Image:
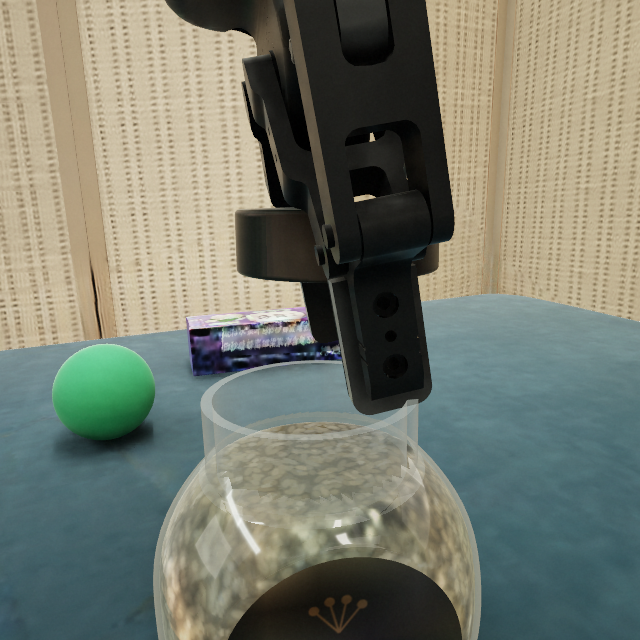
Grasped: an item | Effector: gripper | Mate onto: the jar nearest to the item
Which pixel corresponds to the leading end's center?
[337, 268]
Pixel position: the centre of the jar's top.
[310, 392]
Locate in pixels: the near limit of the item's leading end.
[340, 283]
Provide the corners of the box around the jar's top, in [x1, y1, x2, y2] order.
[200, 360, 418, 440]
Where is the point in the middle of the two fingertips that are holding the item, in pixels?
[360, 369]
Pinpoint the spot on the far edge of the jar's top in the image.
[311, 360]
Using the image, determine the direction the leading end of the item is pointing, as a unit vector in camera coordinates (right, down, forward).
[0.02, 0.98, 0.22]
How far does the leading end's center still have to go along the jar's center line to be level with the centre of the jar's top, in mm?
31 mm
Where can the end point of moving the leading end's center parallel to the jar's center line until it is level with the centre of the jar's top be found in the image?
[338, 357]
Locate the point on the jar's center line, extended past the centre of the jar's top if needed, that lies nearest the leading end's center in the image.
[306, 284]
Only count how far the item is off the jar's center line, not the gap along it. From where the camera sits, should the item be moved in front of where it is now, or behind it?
in front
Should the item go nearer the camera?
Yes
